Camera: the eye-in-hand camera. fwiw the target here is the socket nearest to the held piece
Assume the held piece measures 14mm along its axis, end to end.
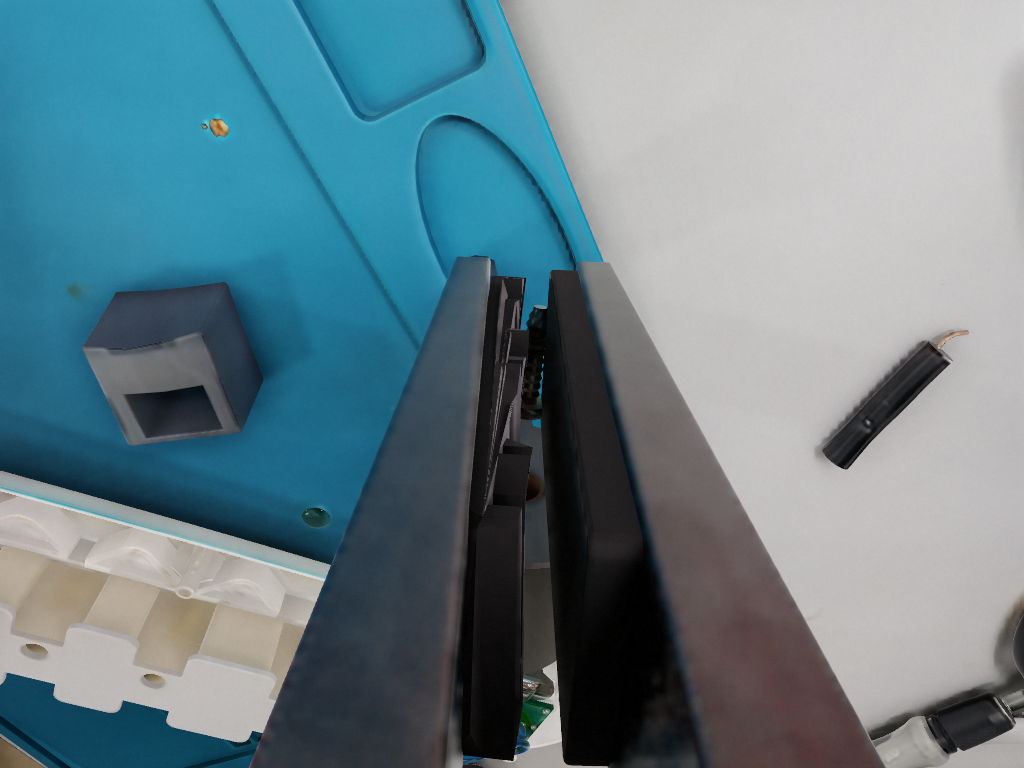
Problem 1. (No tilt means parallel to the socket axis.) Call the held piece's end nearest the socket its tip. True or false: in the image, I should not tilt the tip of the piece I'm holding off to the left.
False
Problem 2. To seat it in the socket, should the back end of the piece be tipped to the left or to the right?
right
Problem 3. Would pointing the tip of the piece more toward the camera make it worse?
Yes
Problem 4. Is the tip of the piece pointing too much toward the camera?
Yes
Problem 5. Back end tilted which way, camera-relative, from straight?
Away from the camera.
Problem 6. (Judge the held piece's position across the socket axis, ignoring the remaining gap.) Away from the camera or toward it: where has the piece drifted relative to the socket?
Away from it
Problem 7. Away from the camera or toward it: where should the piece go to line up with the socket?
Toward it
